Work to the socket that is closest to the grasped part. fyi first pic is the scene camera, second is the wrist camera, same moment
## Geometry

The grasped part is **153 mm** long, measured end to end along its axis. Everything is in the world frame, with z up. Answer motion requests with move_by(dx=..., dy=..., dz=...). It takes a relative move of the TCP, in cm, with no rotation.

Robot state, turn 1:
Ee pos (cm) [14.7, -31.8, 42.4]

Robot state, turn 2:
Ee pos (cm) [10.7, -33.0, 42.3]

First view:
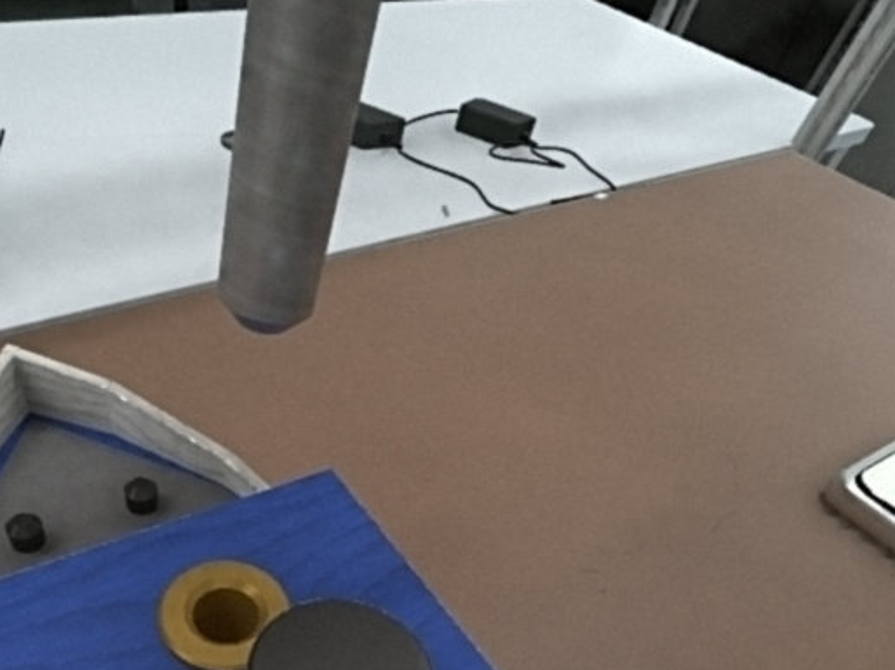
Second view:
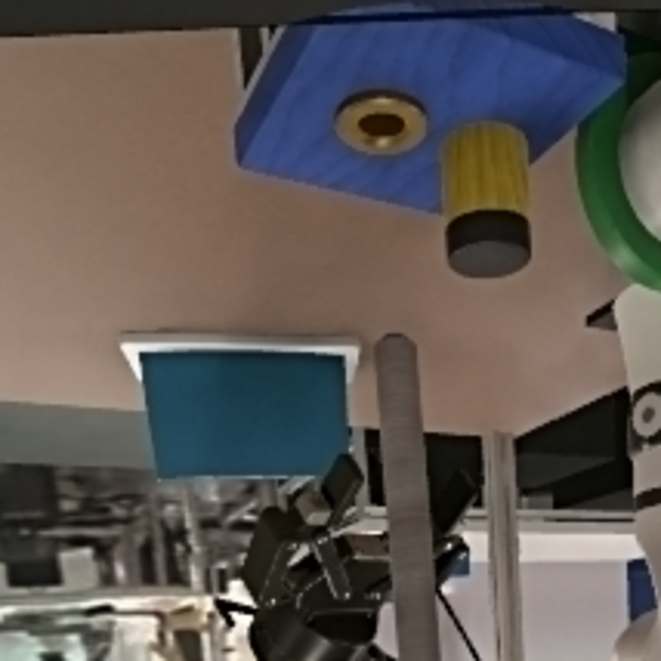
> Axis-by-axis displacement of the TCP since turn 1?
[-4.0, -1.2, -0.1]
